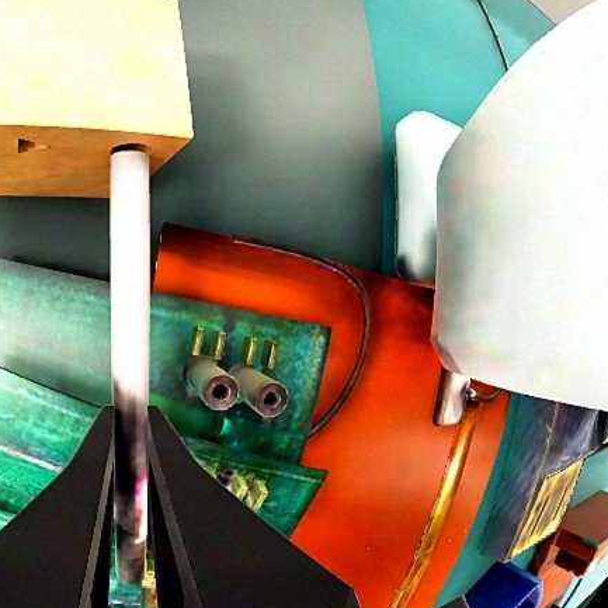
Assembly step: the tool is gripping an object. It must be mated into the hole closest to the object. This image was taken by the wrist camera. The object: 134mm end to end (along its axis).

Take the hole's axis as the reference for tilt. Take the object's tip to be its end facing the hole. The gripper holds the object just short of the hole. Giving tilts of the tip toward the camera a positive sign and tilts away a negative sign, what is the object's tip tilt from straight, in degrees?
+8°
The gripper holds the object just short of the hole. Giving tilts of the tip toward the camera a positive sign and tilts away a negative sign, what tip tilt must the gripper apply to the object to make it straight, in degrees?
-8°
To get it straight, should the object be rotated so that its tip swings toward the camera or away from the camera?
Away from the camera
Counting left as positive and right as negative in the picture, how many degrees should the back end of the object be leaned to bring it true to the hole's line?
-2°
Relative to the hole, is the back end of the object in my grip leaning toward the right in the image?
No
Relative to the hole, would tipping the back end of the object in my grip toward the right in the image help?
Yes
